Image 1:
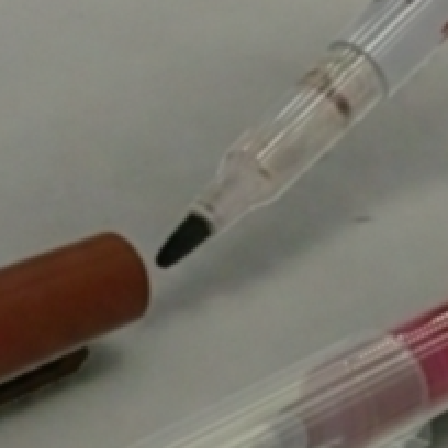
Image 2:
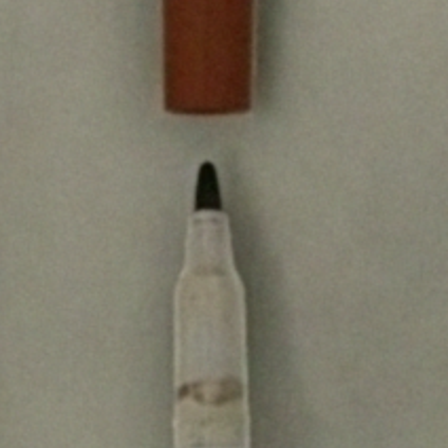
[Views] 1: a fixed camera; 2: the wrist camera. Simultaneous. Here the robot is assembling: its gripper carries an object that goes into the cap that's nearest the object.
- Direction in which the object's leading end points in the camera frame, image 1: [-0.55, 0.59, -0.59]
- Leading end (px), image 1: (158, 265)
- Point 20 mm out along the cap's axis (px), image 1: (248, 225)
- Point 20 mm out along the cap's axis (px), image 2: (207, 281)
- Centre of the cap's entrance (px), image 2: (208, 112)
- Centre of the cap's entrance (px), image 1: (119, 276)
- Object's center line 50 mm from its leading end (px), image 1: (422, 9)
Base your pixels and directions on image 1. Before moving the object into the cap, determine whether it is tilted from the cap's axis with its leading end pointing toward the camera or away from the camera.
Away
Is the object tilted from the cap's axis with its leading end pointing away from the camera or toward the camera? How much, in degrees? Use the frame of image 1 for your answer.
Away, 12 deg
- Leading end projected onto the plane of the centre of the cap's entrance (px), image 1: (119, 280)
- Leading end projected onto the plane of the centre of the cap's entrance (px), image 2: (207, 113)
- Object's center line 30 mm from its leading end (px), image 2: (210, 401)
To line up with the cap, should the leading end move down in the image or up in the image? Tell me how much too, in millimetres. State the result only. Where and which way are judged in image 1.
Up, 0.4 mm
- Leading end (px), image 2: (207, 161)
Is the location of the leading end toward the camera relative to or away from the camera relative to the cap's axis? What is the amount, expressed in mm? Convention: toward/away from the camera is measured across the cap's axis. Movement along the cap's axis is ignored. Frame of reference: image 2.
Away, 0.5 mm
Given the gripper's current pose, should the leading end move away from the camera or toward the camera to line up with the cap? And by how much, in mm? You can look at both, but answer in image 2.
Toward, 0.5 mm
